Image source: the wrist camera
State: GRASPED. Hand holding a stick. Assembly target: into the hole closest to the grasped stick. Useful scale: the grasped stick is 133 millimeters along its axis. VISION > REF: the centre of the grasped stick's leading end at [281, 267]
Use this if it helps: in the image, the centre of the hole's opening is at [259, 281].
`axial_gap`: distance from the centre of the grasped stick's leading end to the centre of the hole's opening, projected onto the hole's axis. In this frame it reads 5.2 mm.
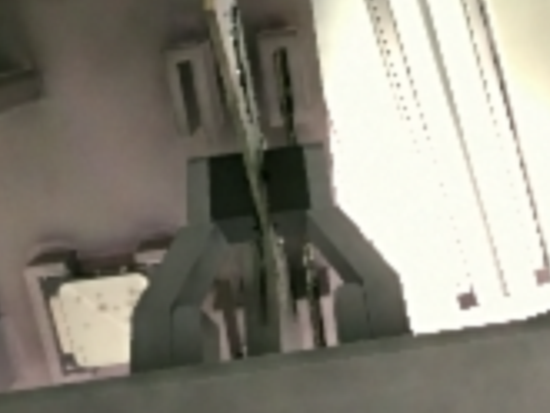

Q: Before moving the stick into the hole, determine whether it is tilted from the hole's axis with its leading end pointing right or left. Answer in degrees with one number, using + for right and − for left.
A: 0

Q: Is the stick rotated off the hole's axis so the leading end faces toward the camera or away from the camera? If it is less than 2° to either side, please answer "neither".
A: Away

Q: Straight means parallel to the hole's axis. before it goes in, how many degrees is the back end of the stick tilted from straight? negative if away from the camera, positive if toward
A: +7°

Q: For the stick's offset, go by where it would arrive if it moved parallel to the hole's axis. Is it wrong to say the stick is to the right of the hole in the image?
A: No

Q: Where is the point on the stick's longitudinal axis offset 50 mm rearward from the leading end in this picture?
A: [267, 201]

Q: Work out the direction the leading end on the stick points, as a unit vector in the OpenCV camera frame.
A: [0.04, 0.57, 0.82]

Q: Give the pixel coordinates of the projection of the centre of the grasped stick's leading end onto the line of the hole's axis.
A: [257, 274]

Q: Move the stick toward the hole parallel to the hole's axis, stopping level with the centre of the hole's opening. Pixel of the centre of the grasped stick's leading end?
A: [283, 273]
